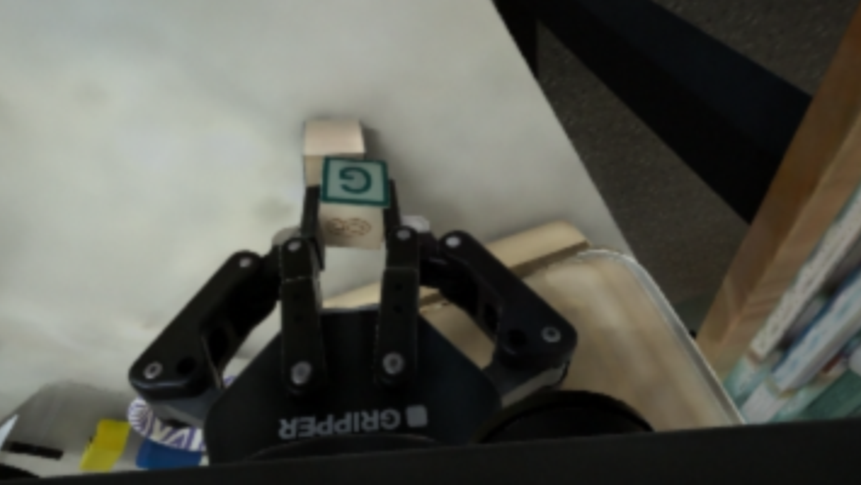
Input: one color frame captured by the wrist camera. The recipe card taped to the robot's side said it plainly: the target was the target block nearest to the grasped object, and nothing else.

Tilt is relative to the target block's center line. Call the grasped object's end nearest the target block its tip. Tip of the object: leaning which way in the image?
Right
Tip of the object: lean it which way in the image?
Left
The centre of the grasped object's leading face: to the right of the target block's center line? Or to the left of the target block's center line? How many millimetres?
8.6 mm right
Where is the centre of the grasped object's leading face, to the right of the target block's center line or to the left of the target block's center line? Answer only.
Right
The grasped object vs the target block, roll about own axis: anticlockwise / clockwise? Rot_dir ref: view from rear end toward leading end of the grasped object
Clockwise
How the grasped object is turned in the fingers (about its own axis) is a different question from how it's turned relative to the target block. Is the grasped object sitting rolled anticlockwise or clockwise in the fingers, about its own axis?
Clockwise
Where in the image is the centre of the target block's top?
(334, 178)
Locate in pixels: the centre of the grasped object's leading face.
(352, 181)
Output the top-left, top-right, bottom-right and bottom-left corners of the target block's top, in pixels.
(301, 154), (366, 152), (364, 200), (305, 202)
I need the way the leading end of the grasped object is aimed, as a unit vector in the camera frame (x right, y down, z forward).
[-0.02, -0.72, 0.69]
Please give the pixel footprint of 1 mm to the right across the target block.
2.0
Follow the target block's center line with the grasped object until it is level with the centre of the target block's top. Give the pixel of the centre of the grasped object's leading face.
(352, 177)
